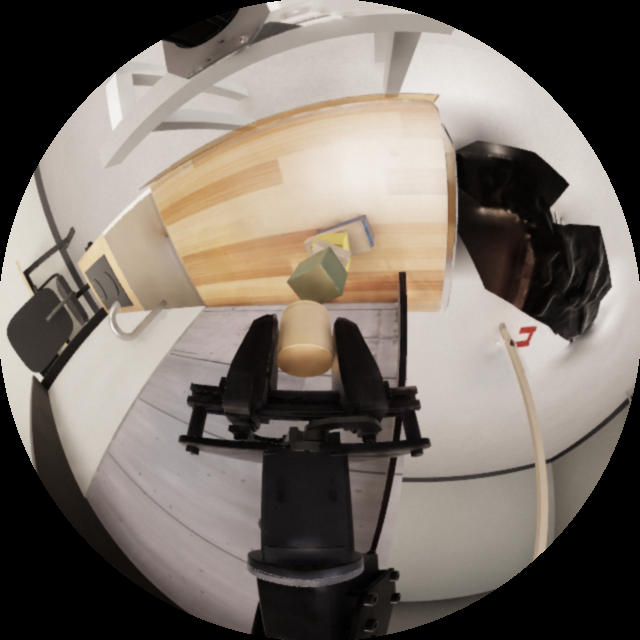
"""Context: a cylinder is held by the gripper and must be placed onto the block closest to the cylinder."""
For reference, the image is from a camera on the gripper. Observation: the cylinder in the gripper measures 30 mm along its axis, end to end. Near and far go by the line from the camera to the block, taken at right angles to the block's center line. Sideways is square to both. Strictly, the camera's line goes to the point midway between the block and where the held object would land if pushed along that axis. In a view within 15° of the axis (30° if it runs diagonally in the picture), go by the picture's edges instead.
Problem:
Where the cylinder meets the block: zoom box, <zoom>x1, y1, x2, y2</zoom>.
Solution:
<zoom>250, 240, 390, 380</zoom>
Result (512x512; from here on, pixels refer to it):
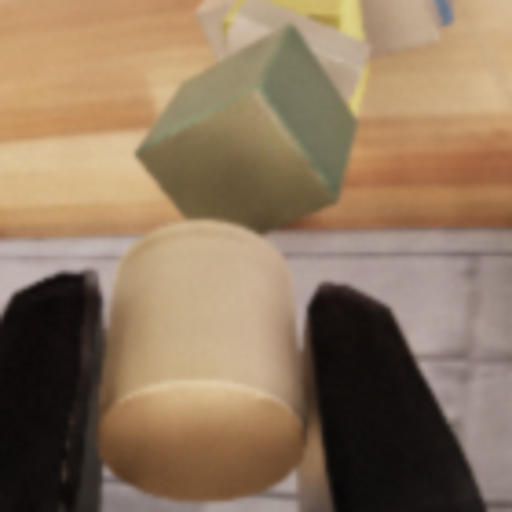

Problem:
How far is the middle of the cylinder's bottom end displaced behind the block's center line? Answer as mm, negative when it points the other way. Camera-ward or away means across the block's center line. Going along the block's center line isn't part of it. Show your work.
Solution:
Leading end at [203, 287], block at [233, 179]
Gap along the axis ≈ 30.8 mm
Pushed straight on, it lands at [250, 179]
Its miss has a component of 7.0 px toward the viewer
Scale that way ≈ 4.32 px/mm
Offset = 7.0 / 4.32 = 1.6 mm
=> -1.6

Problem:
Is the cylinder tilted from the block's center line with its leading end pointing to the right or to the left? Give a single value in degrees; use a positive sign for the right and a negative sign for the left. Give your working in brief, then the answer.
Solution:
Leading end at [203, 287]
30 mm back along its center line: [200, 447]
If it were straight, that would be at [140, 436]
The difference has a component of 59.6 px to the right
At about 7.63 px/mm, that's 59.6 / 7.63 = 7.8 mm
Its tail end leans asin(7.8 / 30) = 15° that way, so its leading end points to the left
=> -15

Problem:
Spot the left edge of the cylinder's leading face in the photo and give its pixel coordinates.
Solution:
[116, 266]

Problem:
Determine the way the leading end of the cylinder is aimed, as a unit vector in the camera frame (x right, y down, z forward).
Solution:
[-0.03, -0.70, 0.71]
